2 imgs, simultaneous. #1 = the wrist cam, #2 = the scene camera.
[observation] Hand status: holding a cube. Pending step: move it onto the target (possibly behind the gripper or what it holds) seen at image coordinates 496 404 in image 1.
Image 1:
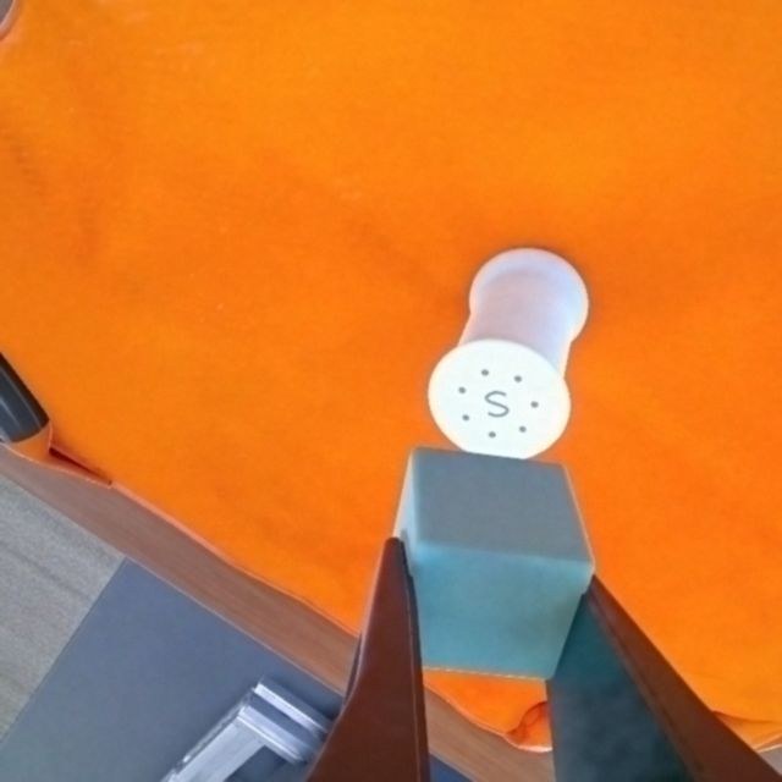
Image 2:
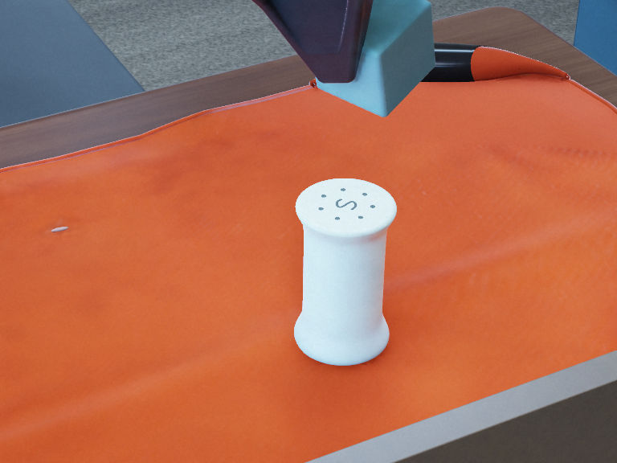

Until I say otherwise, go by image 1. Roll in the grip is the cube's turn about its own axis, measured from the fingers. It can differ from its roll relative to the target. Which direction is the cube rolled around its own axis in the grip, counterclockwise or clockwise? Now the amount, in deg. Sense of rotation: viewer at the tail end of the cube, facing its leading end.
clockwise, 2 degrees
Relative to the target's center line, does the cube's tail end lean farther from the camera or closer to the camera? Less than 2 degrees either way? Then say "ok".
closer
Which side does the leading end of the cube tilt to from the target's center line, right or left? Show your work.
Leading end at (474, 510)
20 mm back along its center line: (487, 603)
If it were straight, that would be at (448, 600)
The difference has a component of 38.9 px right
At about 7.31 px/mm, that's 38.9 / 7.31 = 5.3 mm
Its tail end leans asin(5.3 / 20) = 15° that way, so its leading end points left
Answer: left
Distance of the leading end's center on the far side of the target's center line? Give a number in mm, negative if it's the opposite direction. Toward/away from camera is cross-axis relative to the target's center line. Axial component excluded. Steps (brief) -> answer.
Image 1: leading end at (474, 510), target at (496, 404)
Image 2: leading end at (376, 77), target at (346, 204)
Let g be the gap along the axis, d the offset away from image 1's camera, and s the offset to the right in image 1
s ≈ 1.4 mm
In image 1 it looks 17.0 mm out along the axis: 0.55 g + 0.84 d - 0.01 s = 17.0
In image 2 it looks 34.1 mm out along the axis: 0.83 g + 0.34 d - 0.45 s = 34.1
Solving: g = 45.8 mm, d = -9.8 mm
Answer: -9.8
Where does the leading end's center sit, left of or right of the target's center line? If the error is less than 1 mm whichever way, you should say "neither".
right
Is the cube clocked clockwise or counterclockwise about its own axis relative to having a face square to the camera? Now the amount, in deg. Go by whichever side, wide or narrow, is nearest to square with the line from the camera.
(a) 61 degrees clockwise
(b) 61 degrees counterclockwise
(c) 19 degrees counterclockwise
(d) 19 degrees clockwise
d
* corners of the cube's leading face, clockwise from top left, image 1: (411, 441), (567, 460), (530, 573), (386, 557)
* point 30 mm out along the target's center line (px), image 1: (470, 492)
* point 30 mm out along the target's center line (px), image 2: (349, 114)
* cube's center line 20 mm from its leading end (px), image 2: (370, 20)
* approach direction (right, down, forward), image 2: [-0.01, 0.82, 0.58]
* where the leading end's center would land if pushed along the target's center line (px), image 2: (369, 218)
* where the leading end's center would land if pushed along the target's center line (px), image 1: (515, 367)
